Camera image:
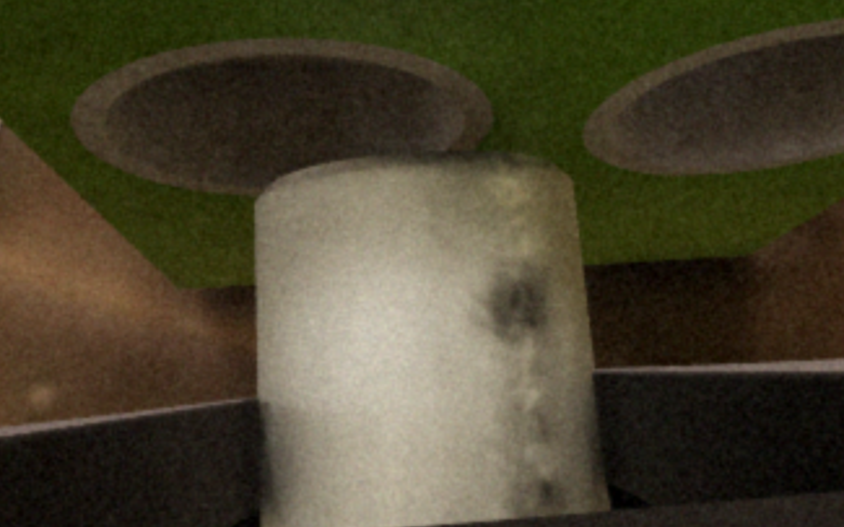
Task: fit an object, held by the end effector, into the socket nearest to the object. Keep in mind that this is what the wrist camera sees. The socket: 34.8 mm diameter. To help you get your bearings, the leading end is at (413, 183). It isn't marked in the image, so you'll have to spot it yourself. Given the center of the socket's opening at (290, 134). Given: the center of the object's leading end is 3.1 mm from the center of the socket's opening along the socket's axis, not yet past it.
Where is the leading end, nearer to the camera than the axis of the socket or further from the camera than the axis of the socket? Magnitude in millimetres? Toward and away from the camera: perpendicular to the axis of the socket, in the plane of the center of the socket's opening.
8 mm further

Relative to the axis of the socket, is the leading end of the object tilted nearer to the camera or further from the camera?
nearer

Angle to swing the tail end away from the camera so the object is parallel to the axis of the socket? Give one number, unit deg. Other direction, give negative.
-8

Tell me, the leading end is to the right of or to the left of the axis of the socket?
right

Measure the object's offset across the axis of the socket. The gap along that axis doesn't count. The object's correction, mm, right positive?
-13 mm
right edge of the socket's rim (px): (463, 127)
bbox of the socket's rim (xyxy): [105, 54, 463, 188]
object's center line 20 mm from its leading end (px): (426, 375)
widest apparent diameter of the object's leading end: 314 px
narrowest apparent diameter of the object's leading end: 59 px
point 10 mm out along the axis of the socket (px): (291, 231)
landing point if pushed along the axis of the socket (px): (412, 156)
